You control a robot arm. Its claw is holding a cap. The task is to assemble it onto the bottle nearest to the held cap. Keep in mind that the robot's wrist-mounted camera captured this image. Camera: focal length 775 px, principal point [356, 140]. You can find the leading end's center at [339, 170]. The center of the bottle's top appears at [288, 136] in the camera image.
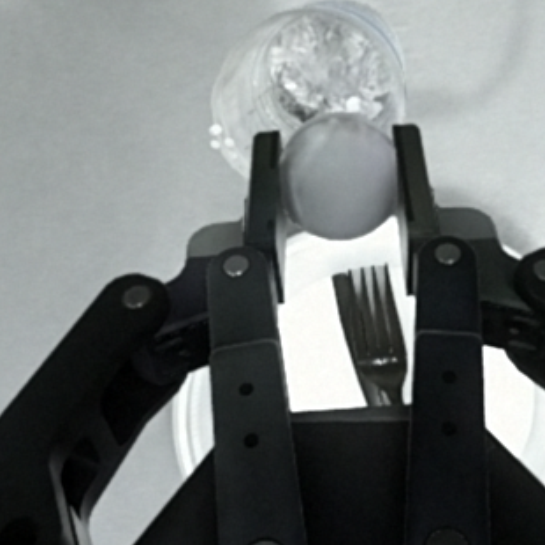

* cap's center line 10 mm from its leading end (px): [339, 179]

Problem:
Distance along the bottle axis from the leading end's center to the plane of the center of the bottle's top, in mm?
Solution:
Can't tell exactly from nearly end-on: about 0 to 21 mm. A look from the side would settle it.
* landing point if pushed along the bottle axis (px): [341, 163]

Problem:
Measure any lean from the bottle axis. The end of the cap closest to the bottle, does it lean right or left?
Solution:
It leans left.

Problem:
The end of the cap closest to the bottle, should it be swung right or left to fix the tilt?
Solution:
It should be swung right.
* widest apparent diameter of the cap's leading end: 121 px
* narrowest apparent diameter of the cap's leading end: 117 px

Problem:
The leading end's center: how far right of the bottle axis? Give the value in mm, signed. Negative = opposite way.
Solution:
13

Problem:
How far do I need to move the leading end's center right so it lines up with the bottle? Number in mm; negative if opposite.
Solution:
-13

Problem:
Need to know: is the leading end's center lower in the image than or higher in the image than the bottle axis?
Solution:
lower

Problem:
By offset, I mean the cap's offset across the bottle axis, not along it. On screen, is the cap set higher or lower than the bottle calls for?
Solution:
lower
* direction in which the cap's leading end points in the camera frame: [-0.02, -0.18, 0.98]
